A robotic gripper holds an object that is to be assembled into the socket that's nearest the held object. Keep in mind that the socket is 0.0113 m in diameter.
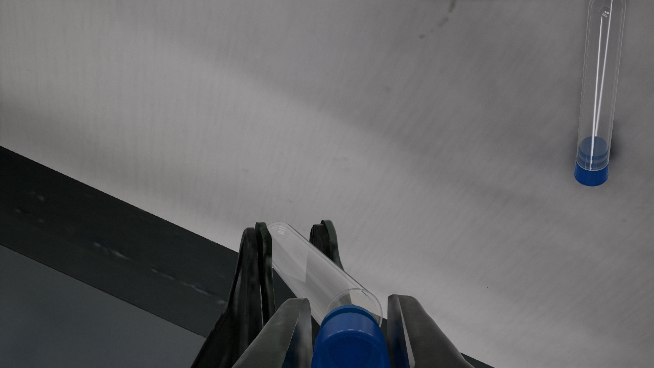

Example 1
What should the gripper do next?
Swing the object's back end 16 deg right and 2 deg up in the image, pivoting on its leading end. Shift the object 0.0041 m right and 0.0014 m down in the image. Then slide it straight in.

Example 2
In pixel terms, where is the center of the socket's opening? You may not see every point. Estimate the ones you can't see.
(353,318)

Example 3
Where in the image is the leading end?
(349,330)

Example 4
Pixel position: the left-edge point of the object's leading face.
(319,330)

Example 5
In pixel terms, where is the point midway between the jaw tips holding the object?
(350,288)

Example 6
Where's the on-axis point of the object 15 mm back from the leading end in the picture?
(350,364)

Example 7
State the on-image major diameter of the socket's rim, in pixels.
58 px

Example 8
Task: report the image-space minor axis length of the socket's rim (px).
53 px

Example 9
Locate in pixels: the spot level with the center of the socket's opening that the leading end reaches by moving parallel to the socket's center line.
(333,313)

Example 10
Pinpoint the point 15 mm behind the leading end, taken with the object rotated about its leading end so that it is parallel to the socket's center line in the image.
(376,360)

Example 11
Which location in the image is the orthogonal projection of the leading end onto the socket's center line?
(370,336)
